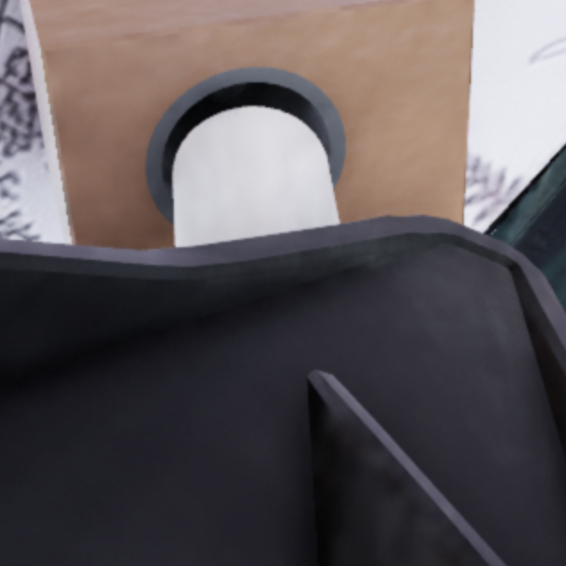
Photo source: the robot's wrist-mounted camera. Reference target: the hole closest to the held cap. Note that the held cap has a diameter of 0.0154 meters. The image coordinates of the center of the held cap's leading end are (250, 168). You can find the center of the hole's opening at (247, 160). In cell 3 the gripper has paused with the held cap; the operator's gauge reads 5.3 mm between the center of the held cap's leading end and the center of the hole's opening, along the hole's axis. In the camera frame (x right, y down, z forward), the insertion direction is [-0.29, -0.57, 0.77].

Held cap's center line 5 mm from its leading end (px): (253, 197)
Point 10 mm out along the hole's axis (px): (270, 210)
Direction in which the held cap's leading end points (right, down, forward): [-0.13, -0.64, 0.76]
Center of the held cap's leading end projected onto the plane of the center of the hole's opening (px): (238, 142)
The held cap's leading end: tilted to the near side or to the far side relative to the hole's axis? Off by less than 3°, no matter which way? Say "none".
none
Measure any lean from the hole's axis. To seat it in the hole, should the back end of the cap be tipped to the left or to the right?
right
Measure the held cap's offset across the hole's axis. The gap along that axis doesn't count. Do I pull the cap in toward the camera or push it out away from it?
Push it out away from the camera, 2.3 mm.
